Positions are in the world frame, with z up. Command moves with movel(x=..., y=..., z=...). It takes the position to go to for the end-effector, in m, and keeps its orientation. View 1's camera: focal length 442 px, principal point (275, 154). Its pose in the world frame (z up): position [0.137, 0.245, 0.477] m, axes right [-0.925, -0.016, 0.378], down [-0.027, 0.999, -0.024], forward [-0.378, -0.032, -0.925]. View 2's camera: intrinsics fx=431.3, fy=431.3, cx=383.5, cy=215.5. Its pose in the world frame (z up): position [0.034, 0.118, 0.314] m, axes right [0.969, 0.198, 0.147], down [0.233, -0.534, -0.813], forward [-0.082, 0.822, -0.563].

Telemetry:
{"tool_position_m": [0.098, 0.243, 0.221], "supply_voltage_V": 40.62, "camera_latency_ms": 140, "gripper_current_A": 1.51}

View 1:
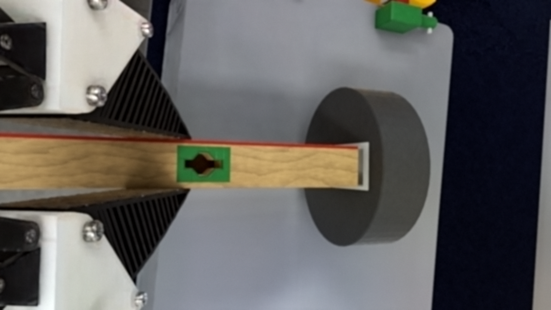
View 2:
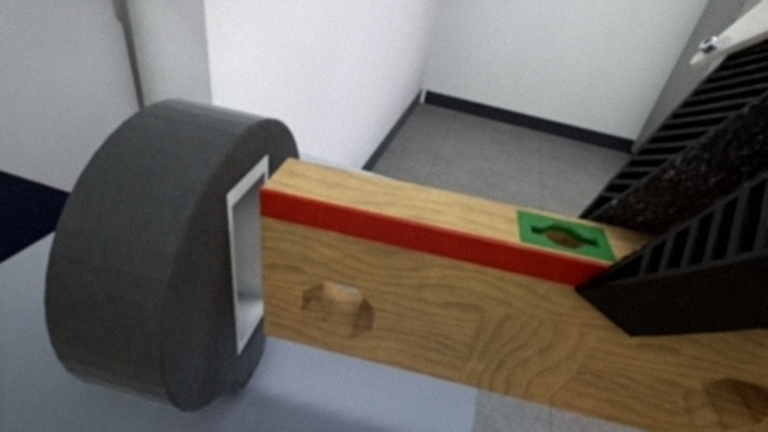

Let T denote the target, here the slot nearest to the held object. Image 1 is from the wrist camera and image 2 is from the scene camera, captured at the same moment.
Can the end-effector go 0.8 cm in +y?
movel(x=0.098, y=0.251, z=0.221)
